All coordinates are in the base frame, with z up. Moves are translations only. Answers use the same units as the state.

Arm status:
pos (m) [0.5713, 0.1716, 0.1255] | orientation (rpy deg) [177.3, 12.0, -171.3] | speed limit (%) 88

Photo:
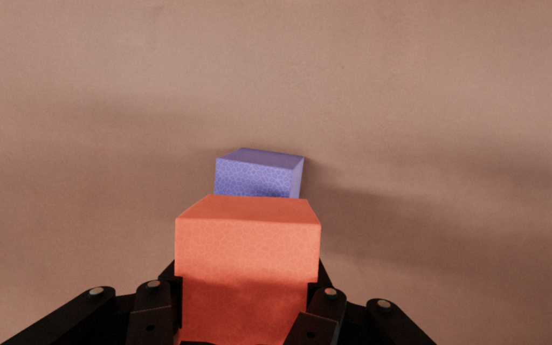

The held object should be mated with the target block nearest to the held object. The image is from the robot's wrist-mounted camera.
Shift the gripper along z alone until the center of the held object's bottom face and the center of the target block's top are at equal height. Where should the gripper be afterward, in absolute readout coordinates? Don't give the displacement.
[0.5713, 0.1716, 0.0818]

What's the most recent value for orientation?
[177.3, 12.0, -171.3]

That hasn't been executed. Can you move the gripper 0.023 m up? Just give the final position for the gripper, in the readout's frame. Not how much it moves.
[0.5713, 0.1716, 0.1485]
